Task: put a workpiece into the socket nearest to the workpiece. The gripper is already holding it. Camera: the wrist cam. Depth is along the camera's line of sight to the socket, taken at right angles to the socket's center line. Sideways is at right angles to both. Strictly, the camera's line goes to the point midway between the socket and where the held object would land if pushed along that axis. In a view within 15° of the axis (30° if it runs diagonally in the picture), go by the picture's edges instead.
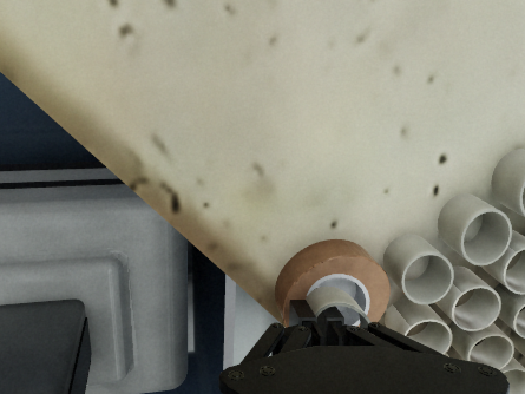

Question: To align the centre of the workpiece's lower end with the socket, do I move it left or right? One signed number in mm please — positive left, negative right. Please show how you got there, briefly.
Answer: Leading end at [332, 317], socket at [337, 304]
Gap along the axis ≈ 5.1 mm
Pushed straight in, it lands at [328, 309]
Its miss has a component of 11.2 px left
Scale that way ≈ 1.97 px/mm
Offset = 11.2 / 1.97 = 5.7 mm
So: -5.7
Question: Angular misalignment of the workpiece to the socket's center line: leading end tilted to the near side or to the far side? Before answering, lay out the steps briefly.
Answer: Leading end at [332, 317]
10 mm back along its center line: [338, 327]
If it were straight, that would be at [341, 332]
The difference has a component of 4.5 px to the near side
At about 1.54 px/mm, that's 4.5 / 1.54 = 2.9 mm
Its rear end leans asin(2.9 / 10) = 17° that way, so its leading end points to the far side
So: far side
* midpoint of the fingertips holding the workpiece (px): [307, 314]
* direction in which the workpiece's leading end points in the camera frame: [-0.02, -0.09, 1.00]
